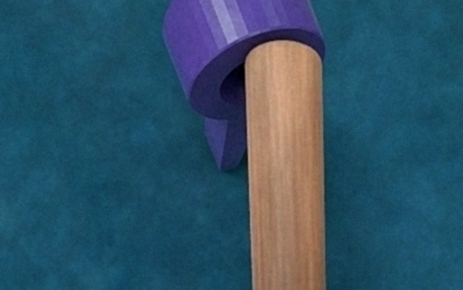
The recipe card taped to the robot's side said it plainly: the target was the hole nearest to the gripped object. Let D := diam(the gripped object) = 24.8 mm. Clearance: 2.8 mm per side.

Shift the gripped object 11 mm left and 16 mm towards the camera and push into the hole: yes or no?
No. That move goes the wrong way. Tilt the gripped object's rear end 20.5° right, pivoting on its leading end. Move the gripped object 11 mm left and 16 mm away from the camera. Then guide it straight in.
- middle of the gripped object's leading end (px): (283, 57)
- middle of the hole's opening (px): (258, 80)
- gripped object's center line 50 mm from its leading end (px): (287, 215)
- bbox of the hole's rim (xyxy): [219, 52, 297, 104]
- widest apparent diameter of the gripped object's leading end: 74 px
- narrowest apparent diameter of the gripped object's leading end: 38 px
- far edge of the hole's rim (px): (267, 98)
